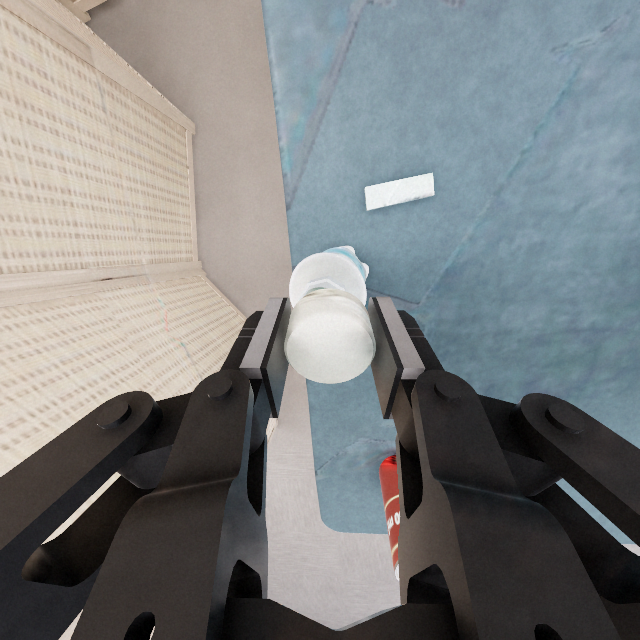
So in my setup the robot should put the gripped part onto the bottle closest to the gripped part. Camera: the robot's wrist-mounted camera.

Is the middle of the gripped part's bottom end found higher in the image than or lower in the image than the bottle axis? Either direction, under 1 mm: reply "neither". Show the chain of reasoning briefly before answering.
Leading end at (329, 325), bottle at (323, 304)
Gap along the axis ≈ 25.7 mm
Pushed straight on, it lands at (332, 309)
Its miss has a component of 4.3 px toward the bottom of the picture
Scale that way ≈ 1.91 px/mm
Offset = 4.3 / 1.91 = 2.3 mm
Answer: Lower

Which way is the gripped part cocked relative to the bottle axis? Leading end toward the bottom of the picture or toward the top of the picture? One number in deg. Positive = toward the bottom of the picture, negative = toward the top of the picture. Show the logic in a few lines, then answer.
Leading end at (329, 325)
10 mm back along its center line: (329, 340)
If it were straight, that would be at (327, 334)
The difference has a component of 6.0 px toward the bottom of the picture
At about 2.61 px/mm, that's 6.0 / 2.61 = 2.3 mm
Its tail end leans asin(2.3 / 10) = 13° that way, so its leading end points toward the top of the picture
Answer: -13

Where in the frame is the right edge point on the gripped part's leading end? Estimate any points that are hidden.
(369, 325)

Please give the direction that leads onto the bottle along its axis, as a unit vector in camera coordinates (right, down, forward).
[0.11, -0.30, 0.95]

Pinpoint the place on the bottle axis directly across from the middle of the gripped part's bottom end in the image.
(317, 319)
